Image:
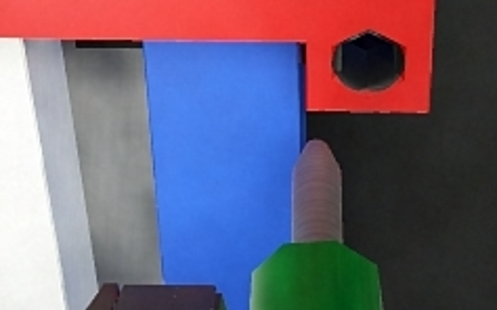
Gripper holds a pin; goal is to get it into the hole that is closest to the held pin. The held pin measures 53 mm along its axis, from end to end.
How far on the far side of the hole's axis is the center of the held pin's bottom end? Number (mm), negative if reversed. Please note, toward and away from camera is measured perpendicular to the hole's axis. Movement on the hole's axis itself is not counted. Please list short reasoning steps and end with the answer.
Leading end at [316, 147], hole at [368, 63]
Gap along the axis ≈ 5.9 mm
Pushed straight in, it lands at [317, 118]
Its miss has a component of 55.6 px away from the camera
Scale that way ≈ 6.15 px/mm
Offset = 55.6 / 6.15 = 9.0 mm
So: 9.0
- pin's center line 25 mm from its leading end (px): [317, 289]
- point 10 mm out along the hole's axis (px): [370, 110]
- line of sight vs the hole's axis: 35°
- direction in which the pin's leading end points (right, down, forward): [0.10, -0.51, 0.85]
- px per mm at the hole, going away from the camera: 6.3
